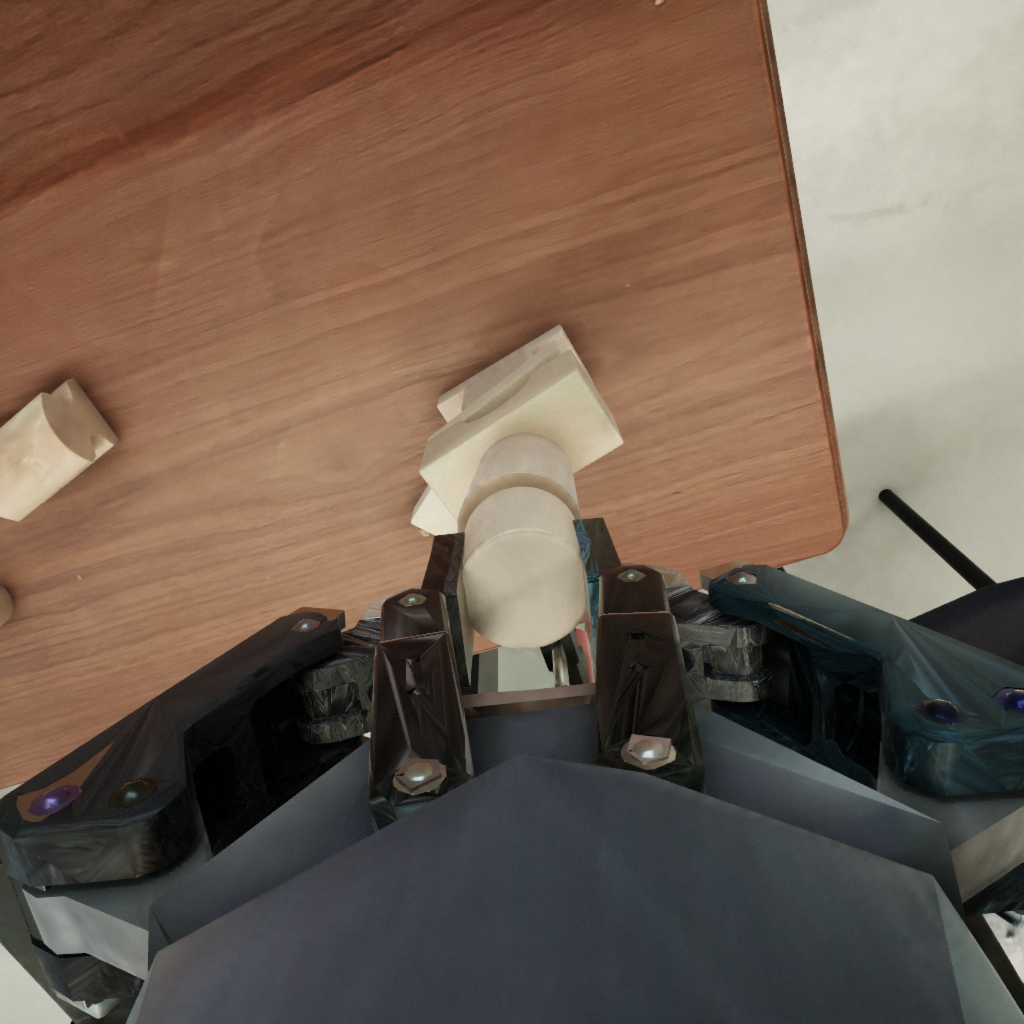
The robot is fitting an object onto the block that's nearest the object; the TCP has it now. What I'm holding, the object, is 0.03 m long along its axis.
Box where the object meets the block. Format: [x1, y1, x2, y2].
[380, 430, 600, 650]
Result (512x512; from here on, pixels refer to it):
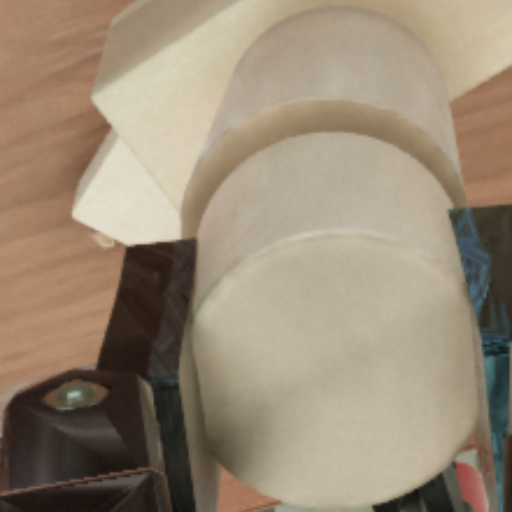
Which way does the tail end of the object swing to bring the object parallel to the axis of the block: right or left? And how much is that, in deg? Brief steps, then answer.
Leading end at [328, 256]
30 mm back along its center line: [337, 376]
If it were straight, that would be at [336, 407]
The difference has a component of 2.7 px right
At about 10.89 px/mm, that's 2.7 / 10.89 = 0.2 mm
Its tail end leans asin(0.2 / 30) = 0° that way
Final answer: 0 deg
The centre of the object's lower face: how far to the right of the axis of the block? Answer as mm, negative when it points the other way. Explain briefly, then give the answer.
Leading end at [328, 256], block at [324, 231]
Gap along the axis ≈ 2.6 mm
Pushed straight on, it lands at [328, 245]
Its miss has a component of 3.2 px right
Scale that way ≈ 9.22 px/mm
Offset = 3.2 / 9.22 = 0.3 mm
Final answer: +0.3
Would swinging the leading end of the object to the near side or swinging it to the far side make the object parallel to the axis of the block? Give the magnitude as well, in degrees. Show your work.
If it were straight, the object would be seen about 28° from end-on
It's seen about 21° from end-on
Its tail end leans 28 - 21 = 7° to the near side, so its leading end points to the far side
Final answer: near side, 7 deg
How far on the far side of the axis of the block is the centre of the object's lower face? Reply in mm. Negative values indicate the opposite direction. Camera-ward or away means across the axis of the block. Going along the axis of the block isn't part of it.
+1.8
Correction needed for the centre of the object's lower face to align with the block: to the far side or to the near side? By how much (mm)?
near side, 1.8 mm
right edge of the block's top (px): [470, 224]
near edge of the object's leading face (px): [322, 128]
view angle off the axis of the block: 27 deg
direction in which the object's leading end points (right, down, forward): [-0.02, -0.33, 0.94]
